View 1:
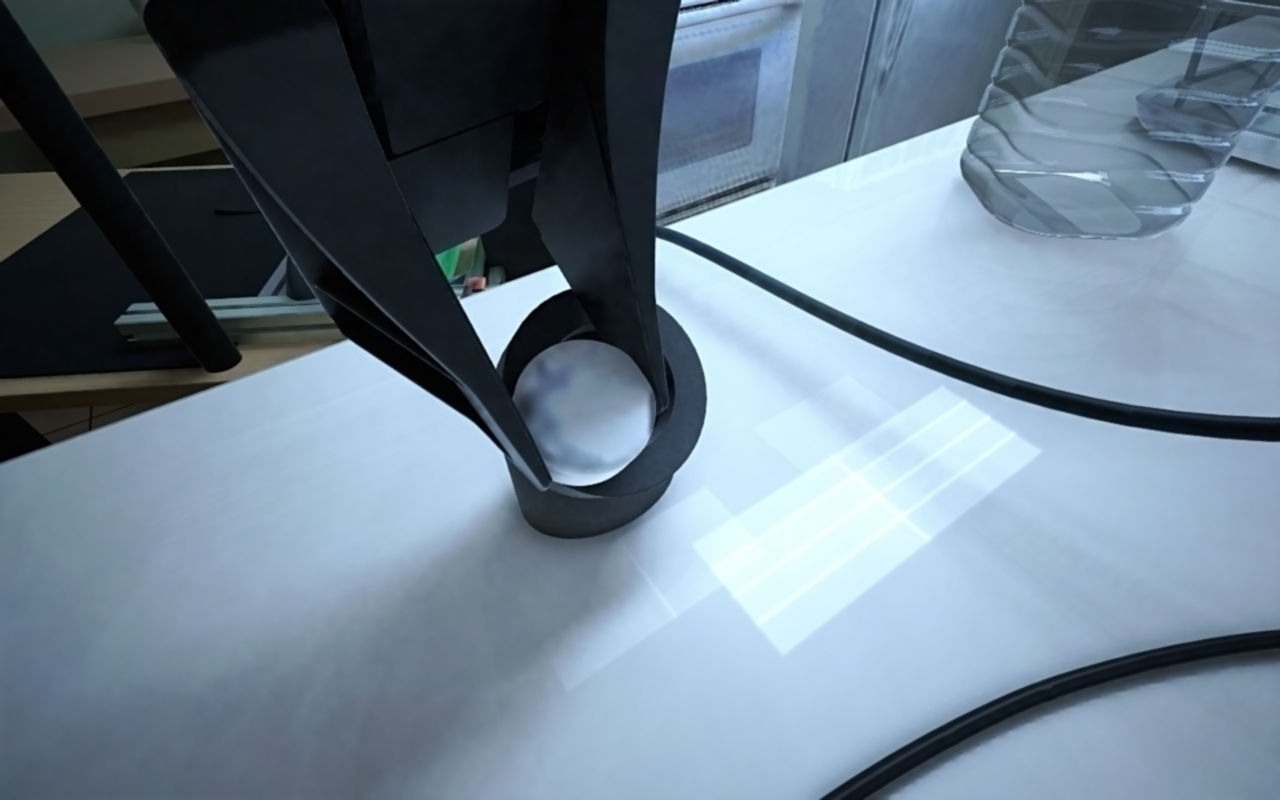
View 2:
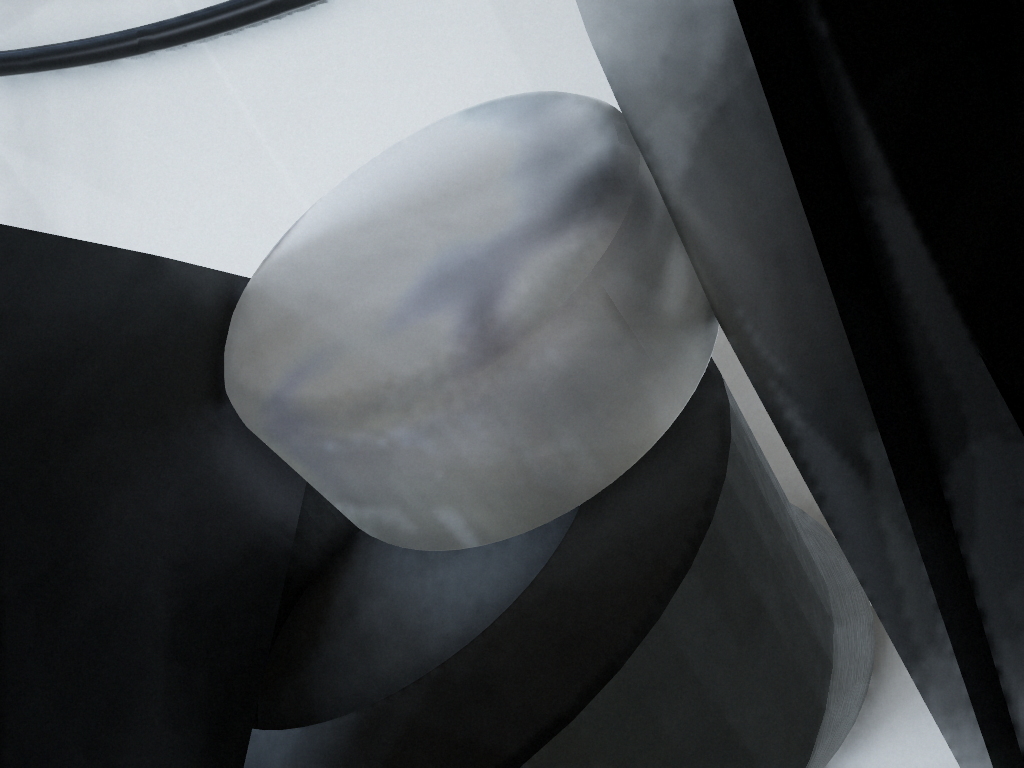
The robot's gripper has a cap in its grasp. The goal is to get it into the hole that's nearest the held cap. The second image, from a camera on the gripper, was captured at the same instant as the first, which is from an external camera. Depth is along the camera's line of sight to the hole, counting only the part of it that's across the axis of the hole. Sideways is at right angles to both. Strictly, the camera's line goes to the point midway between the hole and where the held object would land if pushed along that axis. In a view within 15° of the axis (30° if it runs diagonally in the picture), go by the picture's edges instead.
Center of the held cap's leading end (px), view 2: [512, 368]
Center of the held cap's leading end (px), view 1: [577, 420]
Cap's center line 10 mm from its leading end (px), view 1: [583, 411]
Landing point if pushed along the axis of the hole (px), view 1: [570, 424]
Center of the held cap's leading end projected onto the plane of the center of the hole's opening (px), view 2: [554, 432]
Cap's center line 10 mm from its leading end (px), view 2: [458, 295]

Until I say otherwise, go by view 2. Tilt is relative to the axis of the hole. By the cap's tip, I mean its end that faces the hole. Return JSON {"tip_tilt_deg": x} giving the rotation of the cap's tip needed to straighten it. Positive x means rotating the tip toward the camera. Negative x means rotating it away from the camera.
{"tip_tilt_deg": 9.7}

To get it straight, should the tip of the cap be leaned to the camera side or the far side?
Lean it 9.7° to the camera side.
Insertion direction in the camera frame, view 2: [0.49, 0.74, 0.45]
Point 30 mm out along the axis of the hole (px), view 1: [646, 367]
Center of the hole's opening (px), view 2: [386, 528]

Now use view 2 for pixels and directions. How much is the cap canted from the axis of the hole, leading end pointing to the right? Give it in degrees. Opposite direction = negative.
3.6
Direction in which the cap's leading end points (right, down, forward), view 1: [-0.27, 0.32, 0.91]

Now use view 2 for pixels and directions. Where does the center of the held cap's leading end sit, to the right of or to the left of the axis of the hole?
Right

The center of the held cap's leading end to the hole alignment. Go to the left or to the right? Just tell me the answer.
Left
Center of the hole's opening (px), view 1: [612, 387]

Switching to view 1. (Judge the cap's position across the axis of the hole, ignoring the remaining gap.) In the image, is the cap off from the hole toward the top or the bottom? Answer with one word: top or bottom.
bottom

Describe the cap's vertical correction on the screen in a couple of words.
Move it up
